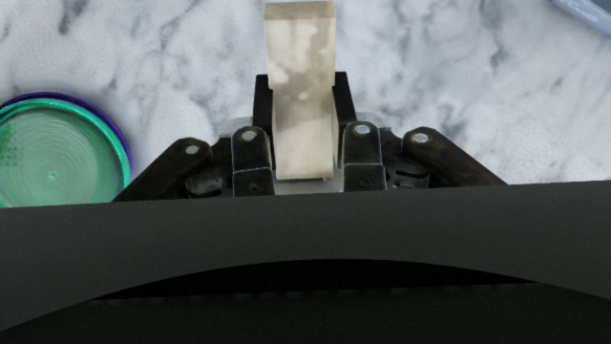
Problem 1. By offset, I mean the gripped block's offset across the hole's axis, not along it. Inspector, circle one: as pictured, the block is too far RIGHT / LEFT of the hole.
Right
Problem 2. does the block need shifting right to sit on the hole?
no
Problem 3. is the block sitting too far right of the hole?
yes
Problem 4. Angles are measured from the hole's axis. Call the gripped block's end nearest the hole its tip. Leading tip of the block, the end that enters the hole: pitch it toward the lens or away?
Away
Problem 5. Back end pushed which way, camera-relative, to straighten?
Toward the camera.
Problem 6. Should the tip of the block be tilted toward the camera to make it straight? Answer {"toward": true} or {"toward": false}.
{"toward": false}
